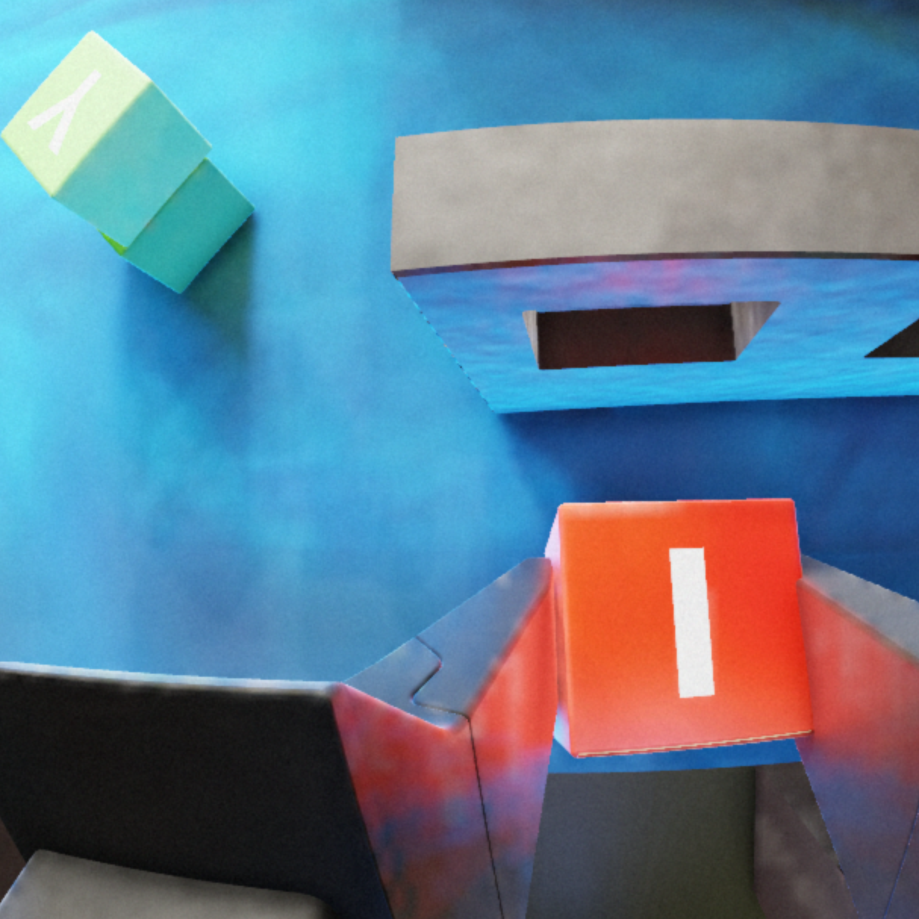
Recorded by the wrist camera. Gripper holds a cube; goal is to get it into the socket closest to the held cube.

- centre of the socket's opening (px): [644, 338]
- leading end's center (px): [657, 525]
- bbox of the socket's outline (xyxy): [521, 300, 782, 370]
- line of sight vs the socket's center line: 75°
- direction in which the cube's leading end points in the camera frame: [-0.06, -0.97, 0.25]
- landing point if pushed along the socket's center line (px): [644, 328]
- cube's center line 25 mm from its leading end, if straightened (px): [667, 701]
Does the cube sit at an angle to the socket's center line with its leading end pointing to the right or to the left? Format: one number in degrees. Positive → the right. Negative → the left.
0
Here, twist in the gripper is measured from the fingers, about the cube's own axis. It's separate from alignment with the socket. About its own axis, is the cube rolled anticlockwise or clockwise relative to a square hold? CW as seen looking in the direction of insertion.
clockwise
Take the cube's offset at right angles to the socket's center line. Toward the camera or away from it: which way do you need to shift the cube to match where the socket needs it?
Away
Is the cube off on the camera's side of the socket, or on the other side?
the camera's side
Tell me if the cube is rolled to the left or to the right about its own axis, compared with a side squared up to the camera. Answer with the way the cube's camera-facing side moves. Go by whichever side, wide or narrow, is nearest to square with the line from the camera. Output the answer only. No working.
right
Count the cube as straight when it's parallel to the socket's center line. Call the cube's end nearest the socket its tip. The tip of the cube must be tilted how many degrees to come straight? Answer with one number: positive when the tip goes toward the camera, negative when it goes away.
+11°
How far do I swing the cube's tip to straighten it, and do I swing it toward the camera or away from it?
11°, toward the camera
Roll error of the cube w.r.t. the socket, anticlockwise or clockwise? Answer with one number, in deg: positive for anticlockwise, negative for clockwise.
-7
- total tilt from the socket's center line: 11°
